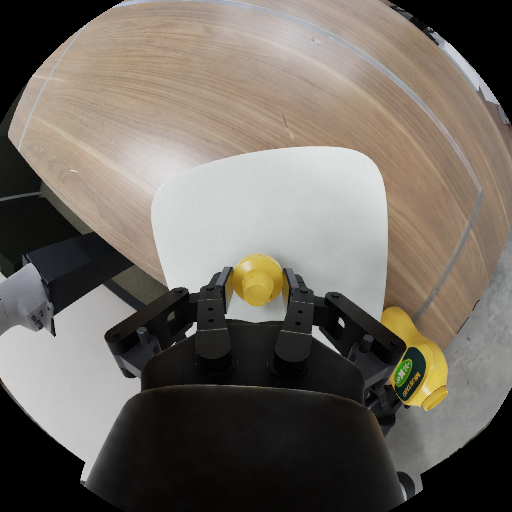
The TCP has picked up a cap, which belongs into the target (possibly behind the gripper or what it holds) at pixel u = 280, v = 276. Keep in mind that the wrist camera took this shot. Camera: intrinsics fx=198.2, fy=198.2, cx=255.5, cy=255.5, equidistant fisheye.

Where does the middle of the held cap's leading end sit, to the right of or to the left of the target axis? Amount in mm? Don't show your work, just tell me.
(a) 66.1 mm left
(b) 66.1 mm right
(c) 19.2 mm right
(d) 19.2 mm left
d

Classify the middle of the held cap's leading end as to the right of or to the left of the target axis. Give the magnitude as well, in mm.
left, 19.2 mm

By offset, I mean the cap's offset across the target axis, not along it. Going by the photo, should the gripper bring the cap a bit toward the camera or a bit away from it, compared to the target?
A bit away from the camera, 3.7 mm.

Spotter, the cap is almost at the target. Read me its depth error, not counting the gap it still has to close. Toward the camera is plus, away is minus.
+3.7 mm

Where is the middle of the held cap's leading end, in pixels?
x=258, y=276

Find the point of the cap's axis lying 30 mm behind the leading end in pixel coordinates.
x=257, y=294

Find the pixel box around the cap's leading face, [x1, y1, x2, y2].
[233, 253, 282, 297]

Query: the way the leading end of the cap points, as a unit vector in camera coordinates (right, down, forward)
[0.04, -0.30, 0.95]

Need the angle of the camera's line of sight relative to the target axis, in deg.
22 degrees

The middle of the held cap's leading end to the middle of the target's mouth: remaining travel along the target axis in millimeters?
5.9 mm

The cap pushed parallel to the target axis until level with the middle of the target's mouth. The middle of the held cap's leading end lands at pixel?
x=258, y=274

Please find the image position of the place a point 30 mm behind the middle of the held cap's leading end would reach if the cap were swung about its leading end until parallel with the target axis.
x=256, y=293
